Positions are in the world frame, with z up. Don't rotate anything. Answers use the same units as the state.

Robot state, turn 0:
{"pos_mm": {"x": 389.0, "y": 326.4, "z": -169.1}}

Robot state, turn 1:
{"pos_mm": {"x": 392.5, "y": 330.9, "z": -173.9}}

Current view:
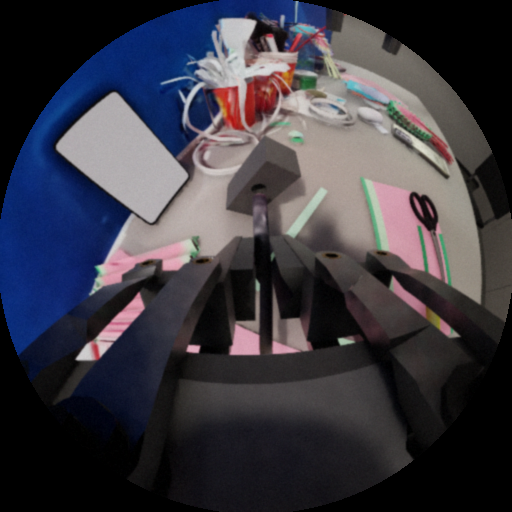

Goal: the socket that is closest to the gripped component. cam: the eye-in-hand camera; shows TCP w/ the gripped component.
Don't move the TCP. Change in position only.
{"x": 0.0, "y": 0.0, "z": 0.0}
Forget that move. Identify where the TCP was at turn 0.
{"x": 389.0, "y": 326.4, "z": -169.1}
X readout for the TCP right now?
392.5 mm
